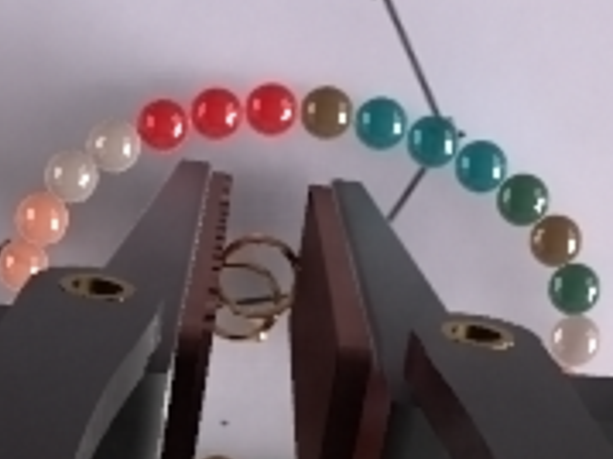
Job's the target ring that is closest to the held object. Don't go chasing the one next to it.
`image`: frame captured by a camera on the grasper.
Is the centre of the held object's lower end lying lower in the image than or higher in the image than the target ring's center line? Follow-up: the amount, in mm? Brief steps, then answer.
Leading end at (254, 275), target ring at (239, 304)
Gap along the axis ≈ 5.2 mm
Pushed straight on, it lands at (257, 268)
Its miss has a component of 37.1 px toward the top of the picture
Scale that way ≈ 6.61 px/mm
Offset = 37.1 / 6.61 = 5.6 mm
Answer: higher, 5.6 mm

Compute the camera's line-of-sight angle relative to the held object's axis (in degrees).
19 degrees

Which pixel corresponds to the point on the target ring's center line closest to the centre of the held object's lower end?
(236, 313)
